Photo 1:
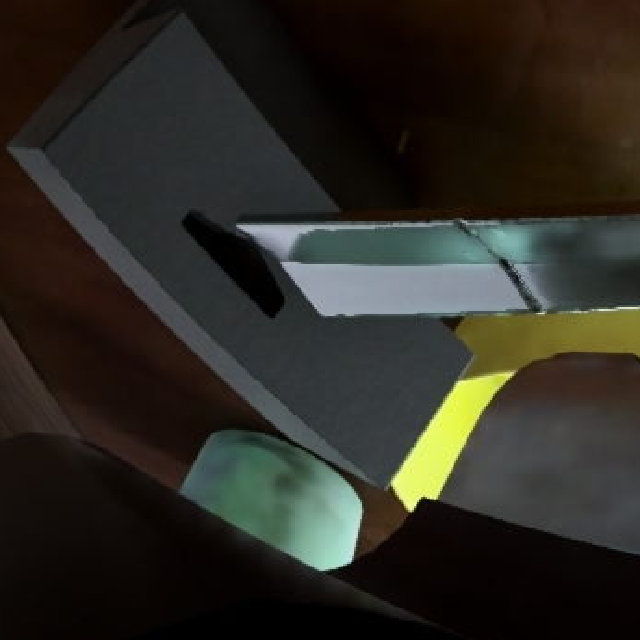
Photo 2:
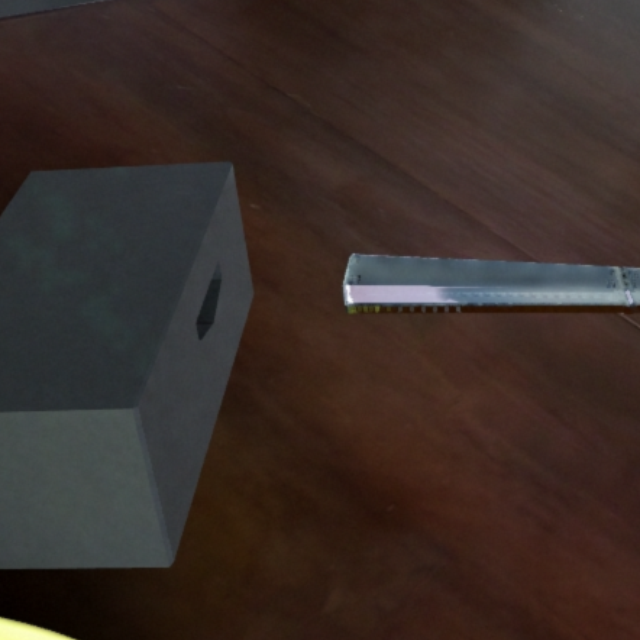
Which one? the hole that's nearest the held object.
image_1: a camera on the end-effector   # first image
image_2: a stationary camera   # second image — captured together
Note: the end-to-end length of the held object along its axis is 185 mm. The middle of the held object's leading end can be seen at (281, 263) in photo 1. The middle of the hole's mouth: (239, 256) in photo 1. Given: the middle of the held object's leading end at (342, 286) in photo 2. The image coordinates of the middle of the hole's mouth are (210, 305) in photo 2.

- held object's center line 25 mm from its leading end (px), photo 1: (372, 262)
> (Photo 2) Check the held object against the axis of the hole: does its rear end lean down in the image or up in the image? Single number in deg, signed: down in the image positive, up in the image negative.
3
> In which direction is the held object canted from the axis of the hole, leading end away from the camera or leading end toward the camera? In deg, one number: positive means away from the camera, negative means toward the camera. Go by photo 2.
-5
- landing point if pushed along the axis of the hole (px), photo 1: (222, 248)
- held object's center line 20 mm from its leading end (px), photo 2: (454, 287)
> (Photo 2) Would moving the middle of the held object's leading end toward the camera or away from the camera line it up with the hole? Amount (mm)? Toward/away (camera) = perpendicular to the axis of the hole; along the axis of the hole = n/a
toward, 2.1 mm
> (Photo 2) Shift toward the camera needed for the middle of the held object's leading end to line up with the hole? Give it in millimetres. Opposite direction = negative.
2.1
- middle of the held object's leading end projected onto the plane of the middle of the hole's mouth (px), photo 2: (213, 291)
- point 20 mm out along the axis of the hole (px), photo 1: (290, 270)
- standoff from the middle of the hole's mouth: 23.9 mm
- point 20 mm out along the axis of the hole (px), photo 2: (320, 302)
